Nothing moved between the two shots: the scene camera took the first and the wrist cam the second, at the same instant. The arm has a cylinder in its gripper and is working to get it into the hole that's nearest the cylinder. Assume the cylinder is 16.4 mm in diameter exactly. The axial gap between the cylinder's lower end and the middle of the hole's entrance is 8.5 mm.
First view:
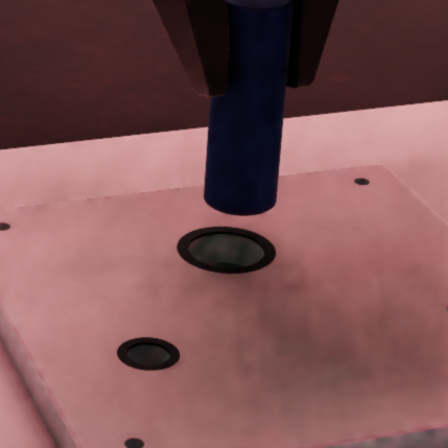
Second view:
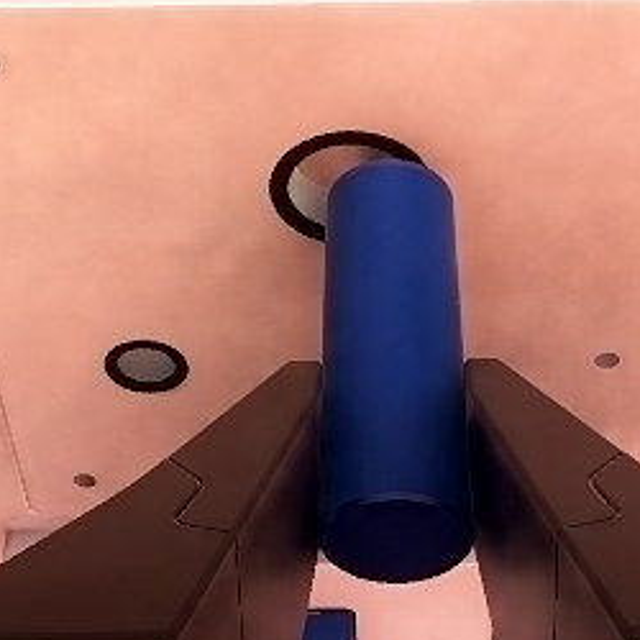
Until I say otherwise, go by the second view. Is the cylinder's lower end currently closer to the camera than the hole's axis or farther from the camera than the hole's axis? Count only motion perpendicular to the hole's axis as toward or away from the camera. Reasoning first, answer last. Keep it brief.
The second view: leading end at (389,202), hole at (350,190)
The first view: leading end at (239,200), hole at (226,249)
Let g be the gap along the axis, d the offset away from the second view's camera, and s the offset to the right in the second view
s ≈ 5.1 mm
In the second view it looks 1.5 mm out along the axis: 0.72 g + 0.69 d - 0.01 s = 1.5
In the first view it looks 11.2 mm out along the axis: 0.88 g - 0.44 d + 0.18 s = 11.2
Solving: g = 8.4 mm, d = -6.5 mm
=> closer
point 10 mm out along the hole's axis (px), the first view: (229,209)
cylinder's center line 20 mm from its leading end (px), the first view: (245,119)
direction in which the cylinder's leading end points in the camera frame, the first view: [-0.02, 0.89, 0.45]
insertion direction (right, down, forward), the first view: [-0.02, 0.89, 0.46]
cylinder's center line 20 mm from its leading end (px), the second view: (392,324)
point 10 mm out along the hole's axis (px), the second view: (350,246)
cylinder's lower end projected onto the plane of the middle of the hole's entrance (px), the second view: (389,156)
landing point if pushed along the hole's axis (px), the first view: (237,233)
